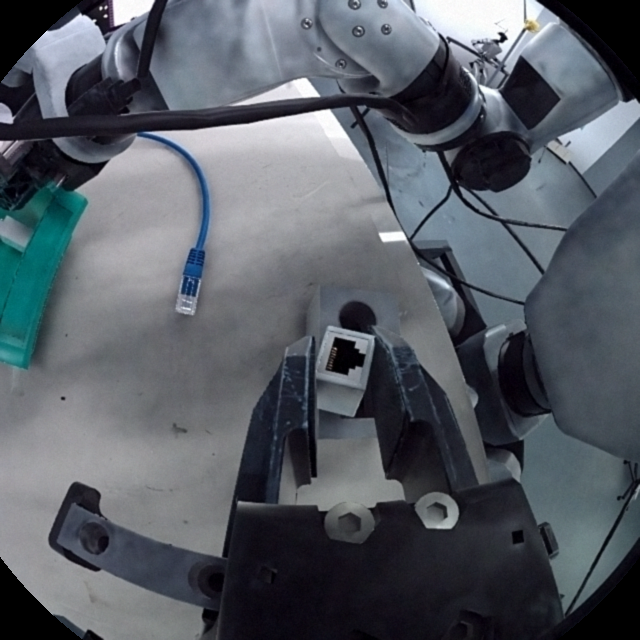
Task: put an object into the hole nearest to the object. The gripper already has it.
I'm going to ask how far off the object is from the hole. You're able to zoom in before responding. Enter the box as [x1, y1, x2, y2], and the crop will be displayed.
[240, 300, 420, 480]
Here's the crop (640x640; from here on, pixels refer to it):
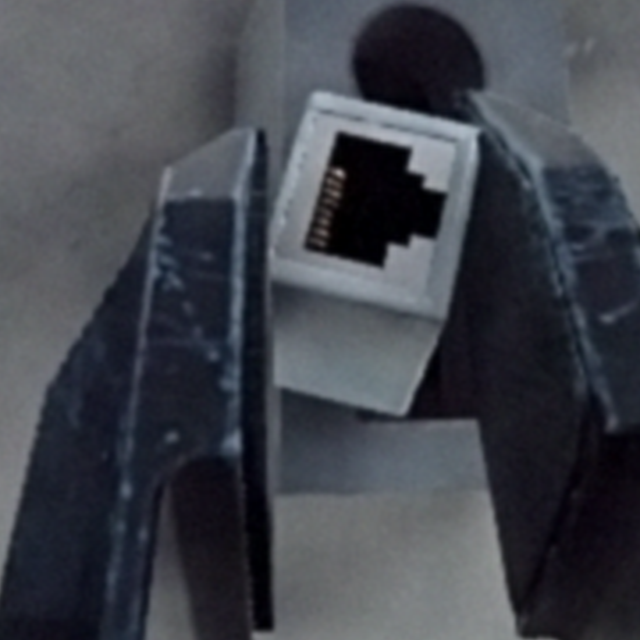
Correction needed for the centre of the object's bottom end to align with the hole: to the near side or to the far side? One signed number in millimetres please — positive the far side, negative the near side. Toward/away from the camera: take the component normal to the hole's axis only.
10.9
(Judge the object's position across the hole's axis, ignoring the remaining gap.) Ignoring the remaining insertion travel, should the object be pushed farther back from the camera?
Yes.
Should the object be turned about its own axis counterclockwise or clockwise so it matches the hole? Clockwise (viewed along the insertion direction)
counterclockwise
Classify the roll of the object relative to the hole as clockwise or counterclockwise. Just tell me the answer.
clockwise
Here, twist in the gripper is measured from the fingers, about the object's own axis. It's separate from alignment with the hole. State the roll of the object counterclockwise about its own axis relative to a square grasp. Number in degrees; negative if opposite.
-16
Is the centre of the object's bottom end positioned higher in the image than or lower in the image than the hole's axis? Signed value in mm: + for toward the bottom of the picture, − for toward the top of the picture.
-3.8
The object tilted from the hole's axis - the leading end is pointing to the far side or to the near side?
far side
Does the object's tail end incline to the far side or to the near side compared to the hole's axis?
near side
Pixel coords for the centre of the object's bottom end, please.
[354, 325]
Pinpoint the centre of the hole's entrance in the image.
[428, 335]
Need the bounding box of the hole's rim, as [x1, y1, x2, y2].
[355, 248, 499, 422]
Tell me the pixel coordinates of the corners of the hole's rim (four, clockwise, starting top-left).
[355, 248], [494, 252], [499, 418], [356, 422]
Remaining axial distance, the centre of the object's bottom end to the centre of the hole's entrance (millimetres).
5.7 mm
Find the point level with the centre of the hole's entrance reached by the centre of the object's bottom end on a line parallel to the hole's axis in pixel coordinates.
[341, 330]
